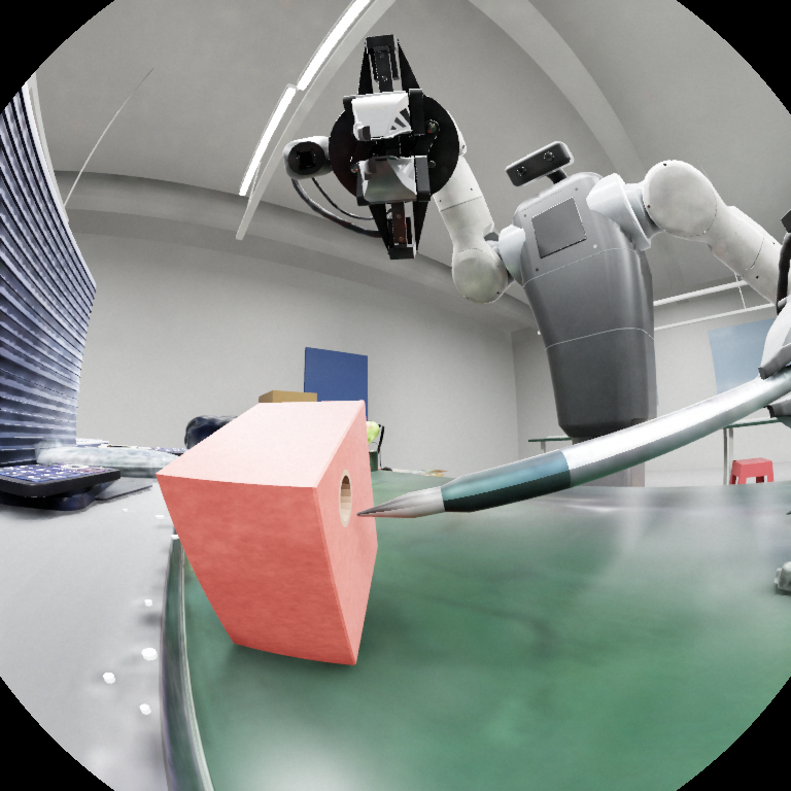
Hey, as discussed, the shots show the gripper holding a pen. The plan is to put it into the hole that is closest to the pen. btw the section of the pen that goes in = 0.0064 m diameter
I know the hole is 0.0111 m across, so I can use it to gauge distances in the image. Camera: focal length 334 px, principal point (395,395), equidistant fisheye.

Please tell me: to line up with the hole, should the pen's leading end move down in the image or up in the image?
Up
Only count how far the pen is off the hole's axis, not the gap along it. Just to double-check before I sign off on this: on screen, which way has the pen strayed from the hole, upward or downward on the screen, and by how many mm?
Downward, 4.1 mm
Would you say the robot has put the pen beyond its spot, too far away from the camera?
Yes
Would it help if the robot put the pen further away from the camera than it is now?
No
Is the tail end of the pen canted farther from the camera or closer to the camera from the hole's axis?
Closer
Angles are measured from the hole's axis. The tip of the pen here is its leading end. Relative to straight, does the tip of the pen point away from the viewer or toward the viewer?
away
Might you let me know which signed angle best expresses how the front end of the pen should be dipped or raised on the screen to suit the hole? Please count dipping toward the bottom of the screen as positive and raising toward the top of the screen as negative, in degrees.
-10°
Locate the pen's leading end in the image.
(357,514)
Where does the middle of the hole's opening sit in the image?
(346,498)
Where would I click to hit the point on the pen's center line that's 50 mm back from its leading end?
(547,473)
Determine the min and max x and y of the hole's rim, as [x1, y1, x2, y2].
[340, 475, 350, 521]
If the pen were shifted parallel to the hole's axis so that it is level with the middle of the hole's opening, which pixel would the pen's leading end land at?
(353,514)
